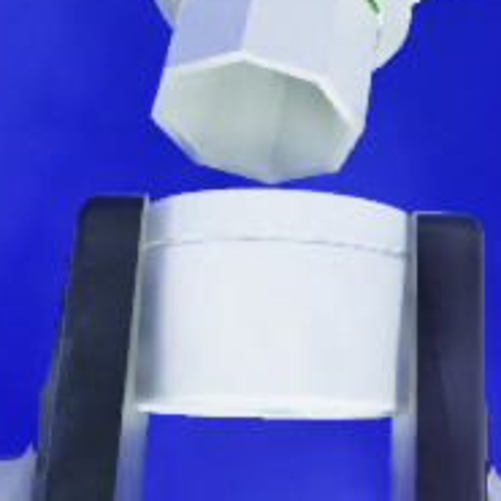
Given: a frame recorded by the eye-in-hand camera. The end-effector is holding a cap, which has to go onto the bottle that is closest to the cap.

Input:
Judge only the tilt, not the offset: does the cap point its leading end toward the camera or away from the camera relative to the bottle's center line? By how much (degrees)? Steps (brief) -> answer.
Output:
If it were straight, the cap would be seen about 58° from end-on
It's seen about 78° from end-on
Its tail end leans 78 - 58 = 20° away from the camera, so its leading end points toward the camera
So: 20° toward
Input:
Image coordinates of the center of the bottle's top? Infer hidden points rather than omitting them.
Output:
(256, 122)
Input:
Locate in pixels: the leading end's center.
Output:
(281, 219)
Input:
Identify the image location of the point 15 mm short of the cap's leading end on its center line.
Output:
(276, 357)
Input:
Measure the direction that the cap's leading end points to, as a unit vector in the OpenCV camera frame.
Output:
[0.02, -0.98, 0.22]
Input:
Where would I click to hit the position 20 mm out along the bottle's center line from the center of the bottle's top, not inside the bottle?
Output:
(226, 272)
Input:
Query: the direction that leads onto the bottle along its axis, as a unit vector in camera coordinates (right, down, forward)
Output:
[0.09, -0.84, 0.54]
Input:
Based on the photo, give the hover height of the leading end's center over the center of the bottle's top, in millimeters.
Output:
12.6
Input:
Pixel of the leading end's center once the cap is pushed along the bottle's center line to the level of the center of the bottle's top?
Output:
(297, 128)
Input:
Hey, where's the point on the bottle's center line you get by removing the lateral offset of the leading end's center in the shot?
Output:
(238, 213)
